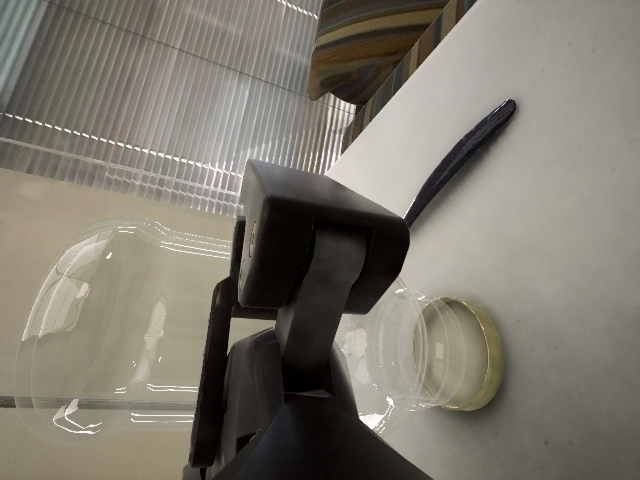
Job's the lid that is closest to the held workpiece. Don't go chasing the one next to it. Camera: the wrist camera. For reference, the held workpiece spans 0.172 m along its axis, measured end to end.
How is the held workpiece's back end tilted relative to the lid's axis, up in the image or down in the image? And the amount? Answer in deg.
1 deg down
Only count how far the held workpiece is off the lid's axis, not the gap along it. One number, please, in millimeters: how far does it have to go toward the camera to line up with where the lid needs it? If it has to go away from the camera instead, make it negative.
-9.2 mm
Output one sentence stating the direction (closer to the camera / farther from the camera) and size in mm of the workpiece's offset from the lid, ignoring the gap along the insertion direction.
The workpiece is 9.2 mm closer to the camera.
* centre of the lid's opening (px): (444, 349)
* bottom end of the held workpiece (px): (427, 347)
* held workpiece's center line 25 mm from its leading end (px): (389, 343)
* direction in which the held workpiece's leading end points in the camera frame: [0.94, 0.19, 0.29]
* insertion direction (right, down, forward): [0.94, 0.20, 0.29]
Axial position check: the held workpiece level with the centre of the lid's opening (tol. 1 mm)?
no
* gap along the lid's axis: 19.9 mm
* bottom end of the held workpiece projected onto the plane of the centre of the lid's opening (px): (455, 350)
